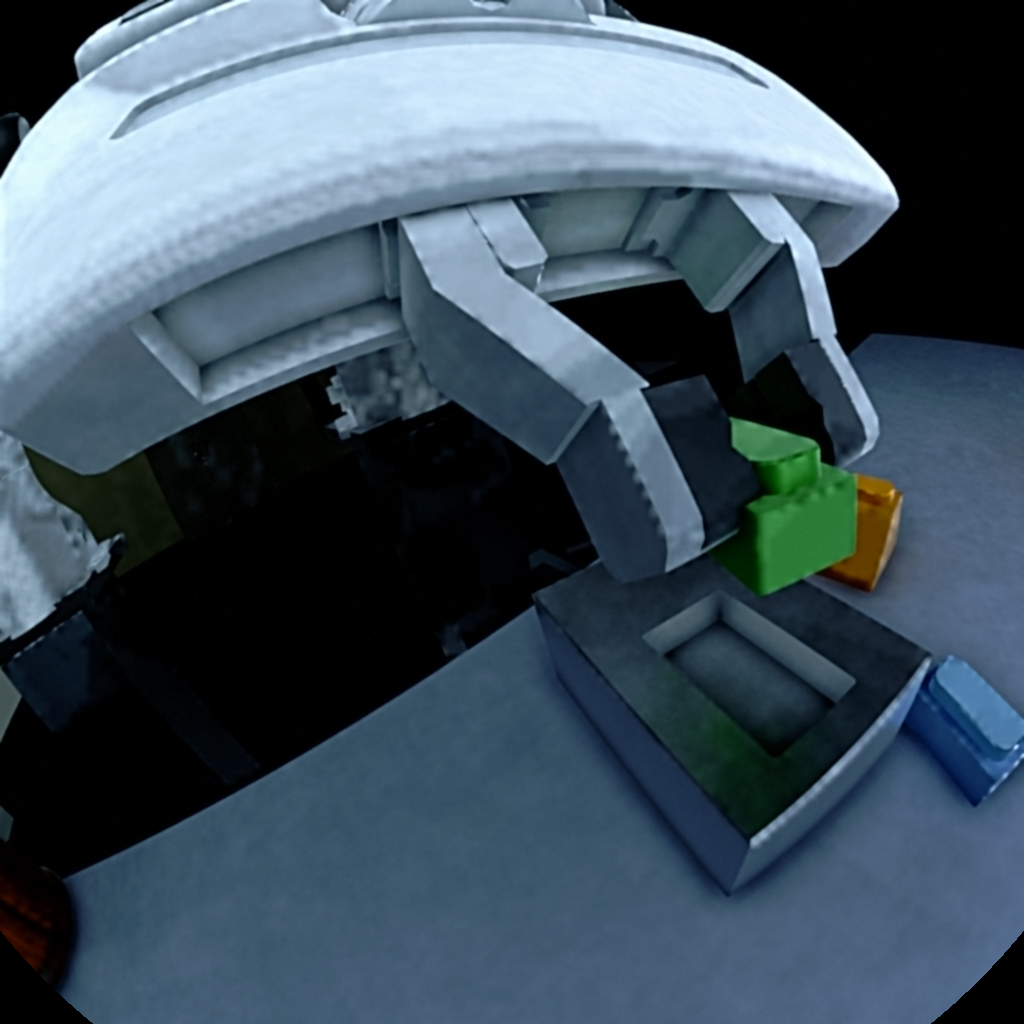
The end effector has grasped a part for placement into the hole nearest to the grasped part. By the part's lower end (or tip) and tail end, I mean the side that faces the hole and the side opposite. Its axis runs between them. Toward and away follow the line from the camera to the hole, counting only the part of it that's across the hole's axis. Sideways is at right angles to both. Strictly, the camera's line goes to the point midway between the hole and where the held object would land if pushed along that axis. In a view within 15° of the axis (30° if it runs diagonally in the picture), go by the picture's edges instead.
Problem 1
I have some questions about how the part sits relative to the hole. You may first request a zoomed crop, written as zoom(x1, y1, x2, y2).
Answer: zoom(510, 360, 970, 820)
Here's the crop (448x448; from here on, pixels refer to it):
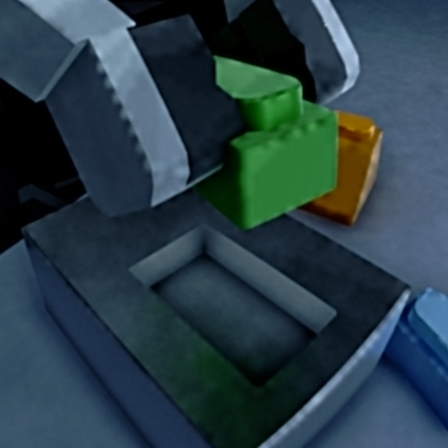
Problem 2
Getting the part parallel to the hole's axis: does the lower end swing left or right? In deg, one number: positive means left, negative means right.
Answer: 2
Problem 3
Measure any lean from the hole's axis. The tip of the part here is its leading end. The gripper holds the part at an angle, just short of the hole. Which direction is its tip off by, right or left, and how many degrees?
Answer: Right, 2 degrees
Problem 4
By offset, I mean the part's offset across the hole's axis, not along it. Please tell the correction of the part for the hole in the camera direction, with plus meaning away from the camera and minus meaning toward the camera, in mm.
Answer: -2 mm
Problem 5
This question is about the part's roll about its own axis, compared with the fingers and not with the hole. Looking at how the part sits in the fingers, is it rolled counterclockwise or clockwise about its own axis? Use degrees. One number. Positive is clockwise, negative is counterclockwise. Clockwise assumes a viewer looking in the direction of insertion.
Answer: 14
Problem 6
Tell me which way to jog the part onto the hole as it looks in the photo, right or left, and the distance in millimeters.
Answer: Right, 1 millimeter
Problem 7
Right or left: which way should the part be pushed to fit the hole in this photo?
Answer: It should be pushed to the right.
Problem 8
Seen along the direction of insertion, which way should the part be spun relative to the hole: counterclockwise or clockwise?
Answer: It should be spun counterclockwise.
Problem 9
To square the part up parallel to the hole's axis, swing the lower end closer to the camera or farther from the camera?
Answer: Farther
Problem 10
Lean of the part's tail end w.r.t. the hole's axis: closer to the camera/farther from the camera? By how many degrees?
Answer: Farther, 5 deg
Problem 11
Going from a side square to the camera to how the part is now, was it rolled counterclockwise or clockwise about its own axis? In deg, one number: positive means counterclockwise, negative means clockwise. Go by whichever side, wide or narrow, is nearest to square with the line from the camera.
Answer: 31
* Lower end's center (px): (228, 163)
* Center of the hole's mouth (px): (228, 291)
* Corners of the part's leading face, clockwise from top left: (140, 146), (217, 121), (338, 187), (241, 232)
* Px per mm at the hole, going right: 5.4
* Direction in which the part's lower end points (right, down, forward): [0.26, 0.91, 0.33]
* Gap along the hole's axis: 26 mm
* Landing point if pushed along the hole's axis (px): (225, 284)
